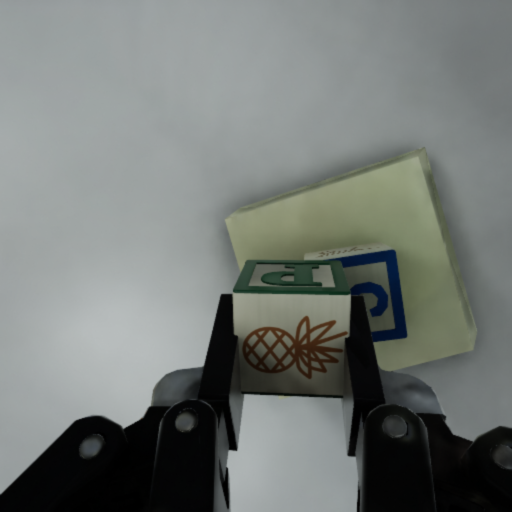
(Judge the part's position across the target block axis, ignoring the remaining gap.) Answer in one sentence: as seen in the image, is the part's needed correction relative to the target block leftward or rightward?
Its needed correction is rightward.
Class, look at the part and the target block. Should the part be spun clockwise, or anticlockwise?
anticlockwise
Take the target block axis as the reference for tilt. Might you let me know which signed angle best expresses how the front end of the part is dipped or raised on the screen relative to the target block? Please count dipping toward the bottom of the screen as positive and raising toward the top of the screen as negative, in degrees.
-8°
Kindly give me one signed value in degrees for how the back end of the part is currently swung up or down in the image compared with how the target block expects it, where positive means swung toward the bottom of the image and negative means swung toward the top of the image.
+8°
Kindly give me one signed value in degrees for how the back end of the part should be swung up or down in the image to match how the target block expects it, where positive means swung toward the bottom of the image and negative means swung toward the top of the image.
-8°
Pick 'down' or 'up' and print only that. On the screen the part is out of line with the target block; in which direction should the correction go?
up
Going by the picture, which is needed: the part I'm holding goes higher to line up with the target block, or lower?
higher
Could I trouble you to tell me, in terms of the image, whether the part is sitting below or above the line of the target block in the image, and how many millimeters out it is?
Below, 0.8 mm
